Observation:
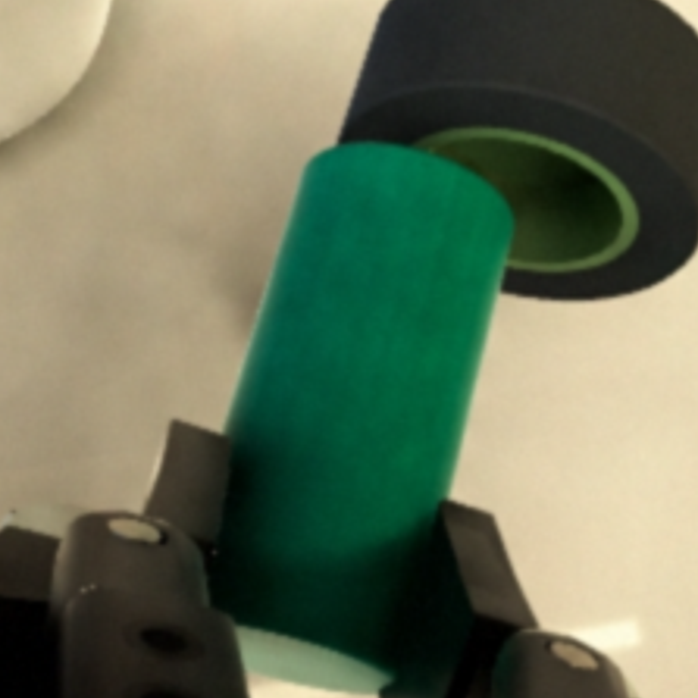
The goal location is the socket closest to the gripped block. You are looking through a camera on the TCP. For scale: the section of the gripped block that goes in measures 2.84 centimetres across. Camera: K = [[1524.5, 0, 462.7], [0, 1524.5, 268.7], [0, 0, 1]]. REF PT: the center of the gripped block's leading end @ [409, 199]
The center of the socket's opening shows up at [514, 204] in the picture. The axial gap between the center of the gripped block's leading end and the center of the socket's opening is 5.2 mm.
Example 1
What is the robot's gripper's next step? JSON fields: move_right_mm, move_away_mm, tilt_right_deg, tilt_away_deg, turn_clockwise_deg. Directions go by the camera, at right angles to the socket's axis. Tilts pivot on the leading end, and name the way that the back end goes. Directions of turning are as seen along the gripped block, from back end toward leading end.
{"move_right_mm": 13.6, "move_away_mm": 2.5, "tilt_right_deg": -1, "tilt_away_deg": -4, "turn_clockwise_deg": 0}
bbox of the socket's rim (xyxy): [409, 137, 622, 263]
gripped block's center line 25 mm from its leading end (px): [360, 372]
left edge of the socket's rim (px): [409, 174]
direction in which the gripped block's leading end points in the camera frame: [0.22, -0.87, 0.44]
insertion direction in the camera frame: [0.23, -0.84, 0.49]
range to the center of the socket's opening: 20.3 cm
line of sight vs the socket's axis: 58 deg
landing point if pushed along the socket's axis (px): [418, 166]
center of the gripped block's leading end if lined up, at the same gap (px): [506, 236]
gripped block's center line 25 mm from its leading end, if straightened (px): [358, 367]
